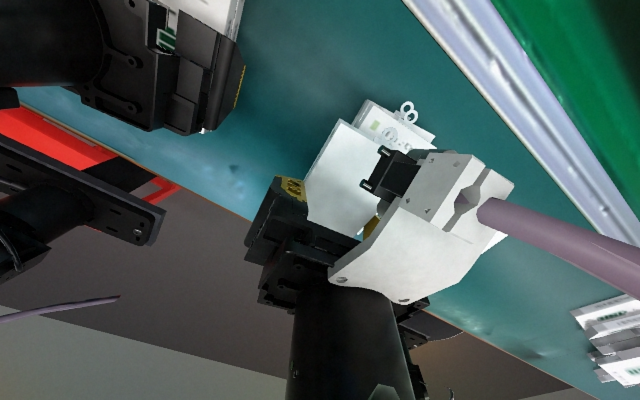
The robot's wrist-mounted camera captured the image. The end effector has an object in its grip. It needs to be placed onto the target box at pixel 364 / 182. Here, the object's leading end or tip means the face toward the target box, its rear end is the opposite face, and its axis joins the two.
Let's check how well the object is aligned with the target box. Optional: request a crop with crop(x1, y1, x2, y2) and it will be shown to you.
crop(190, 30, 470, 310)
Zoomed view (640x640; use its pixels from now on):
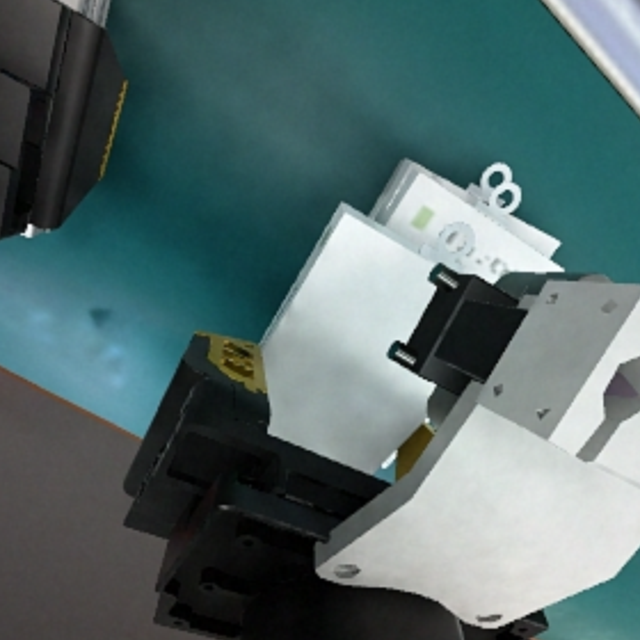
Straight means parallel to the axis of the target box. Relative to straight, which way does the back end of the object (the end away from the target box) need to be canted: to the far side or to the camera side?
Camera side
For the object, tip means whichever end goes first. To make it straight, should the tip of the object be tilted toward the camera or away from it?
The tip should be tilted 5.1° away from the camera.
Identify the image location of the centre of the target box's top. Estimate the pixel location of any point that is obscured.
[399, 349]
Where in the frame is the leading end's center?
[336, 382]
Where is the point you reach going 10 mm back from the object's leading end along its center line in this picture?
[338, 396]
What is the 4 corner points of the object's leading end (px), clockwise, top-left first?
[341, 200], [511, 301], [333, 494], [200, 445]
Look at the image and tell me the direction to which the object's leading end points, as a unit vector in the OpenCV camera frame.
[0.00, -0.61, 0.79]
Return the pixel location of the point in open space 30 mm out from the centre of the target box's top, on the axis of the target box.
[412, 382]
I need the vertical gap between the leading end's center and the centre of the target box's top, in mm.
21
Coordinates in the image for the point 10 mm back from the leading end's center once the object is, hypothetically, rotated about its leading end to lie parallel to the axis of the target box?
[338, 394]
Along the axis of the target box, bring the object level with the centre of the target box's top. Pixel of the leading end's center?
[334, 359]
